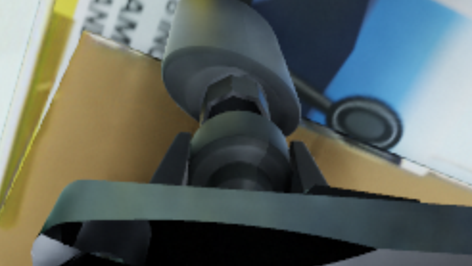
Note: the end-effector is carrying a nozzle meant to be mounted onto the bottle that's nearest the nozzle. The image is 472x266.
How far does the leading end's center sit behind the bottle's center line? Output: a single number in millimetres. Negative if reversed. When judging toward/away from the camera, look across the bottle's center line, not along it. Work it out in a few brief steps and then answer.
Leading end at [238, 156], bottle at [235, 124]
Gap along the axis ≈ 23.5 mm
Pushed straight on, it lands at [235, 119]
Its miss has a component of 4.7 px toward the viewer
Scale that way ≈ 3.09 px/mm
Offset = 4.7 / 3.09 = 1.5 mm
So: -1.5
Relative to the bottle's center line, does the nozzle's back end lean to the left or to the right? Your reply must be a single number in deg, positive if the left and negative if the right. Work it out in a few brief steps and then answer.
Leading end at [238, 156]
10 mm back along its center line: [239, 175]
If it were straight, that would be at [240, 175]
The difference has a component of 1.3 px to the left
At about 4.07 px/mm, that's 1.3 / 4.07 = 0.3 mm
Its back end leans asin(0.3 / 10) = 2° that way, so its leading end points to the right
So: 2
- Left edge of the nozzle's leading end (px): [188, 159]
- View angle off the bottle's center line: 24 deg
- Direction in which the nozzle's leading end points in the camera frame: [-0.01, -0.51, 0.86]
